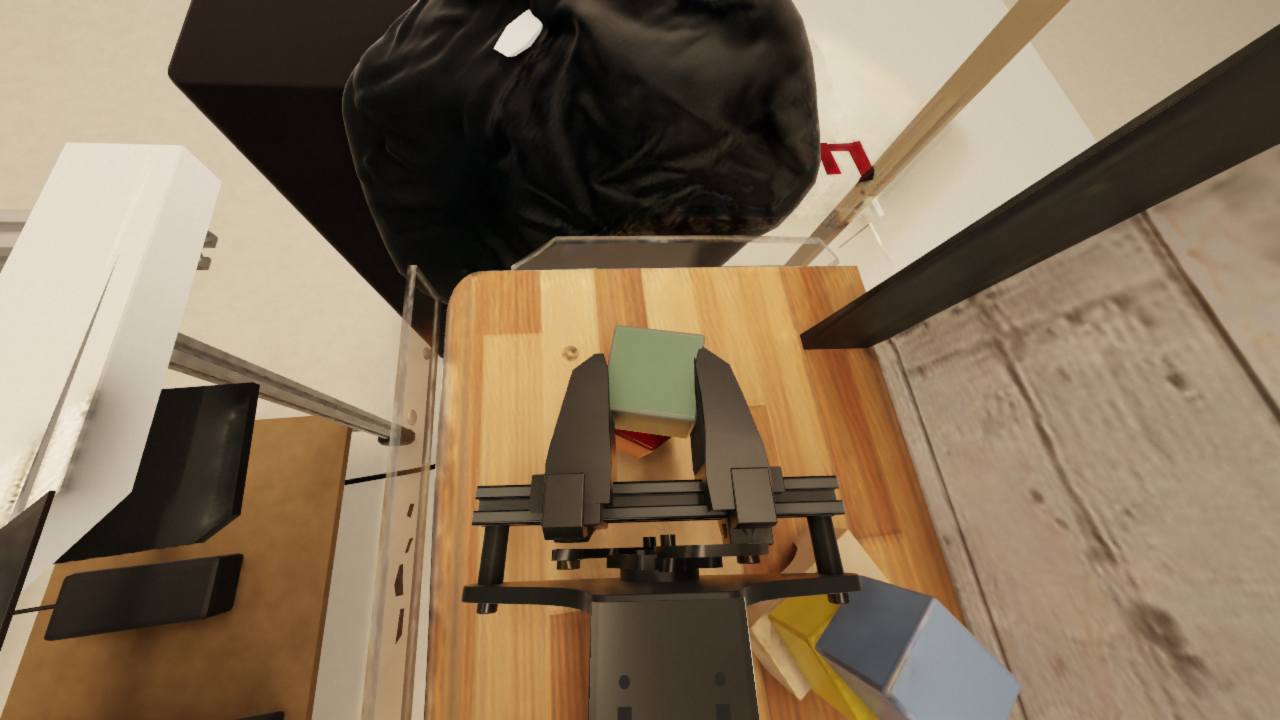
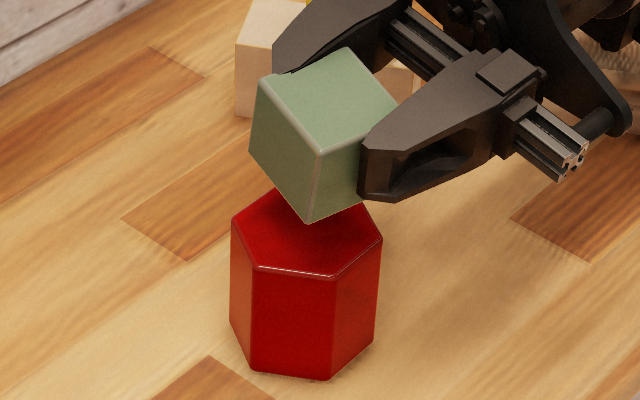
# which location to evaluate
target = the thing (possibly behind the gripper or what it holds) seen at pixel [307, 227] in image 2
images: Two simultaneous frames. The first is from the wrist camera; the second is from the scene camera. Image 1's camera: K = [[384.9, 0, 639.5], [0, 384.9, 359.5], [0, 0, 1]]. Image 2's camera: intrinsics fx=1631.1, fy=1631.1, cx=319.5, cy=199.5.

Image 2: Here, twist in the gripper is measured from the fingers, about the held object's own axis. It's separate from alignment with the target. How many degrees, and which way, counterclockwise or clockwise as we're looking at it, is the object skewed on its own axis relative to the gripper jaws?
10 degrees clockwise

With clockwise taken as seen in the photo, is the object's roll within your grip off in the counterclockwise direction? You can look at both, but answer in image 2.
No

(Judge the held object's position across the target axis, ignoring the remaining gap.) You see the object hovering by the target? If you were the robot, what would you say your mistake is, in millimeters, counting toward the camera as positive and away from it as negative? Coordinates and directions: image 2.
-2.4 mm

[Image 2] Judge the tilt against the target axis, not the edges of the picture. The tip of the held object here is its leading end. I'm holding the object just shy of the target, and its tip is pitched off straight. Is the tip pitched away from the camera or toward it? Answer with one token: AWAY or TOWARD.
AWAY

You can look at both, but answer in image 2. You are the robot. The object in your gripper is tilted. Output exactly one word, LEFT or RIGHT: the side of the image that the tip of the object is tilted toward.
LEFT

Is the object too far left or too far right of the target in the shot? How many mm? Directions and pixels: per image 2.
Right, 2.5 mm

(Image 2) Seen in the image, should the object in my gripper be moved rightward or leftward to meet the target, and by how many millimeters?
Leftward, 2.5 mm

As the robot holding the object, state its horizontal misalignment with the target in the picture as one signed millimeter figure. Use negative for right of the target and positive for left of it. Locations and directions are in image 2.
-2.5 mm
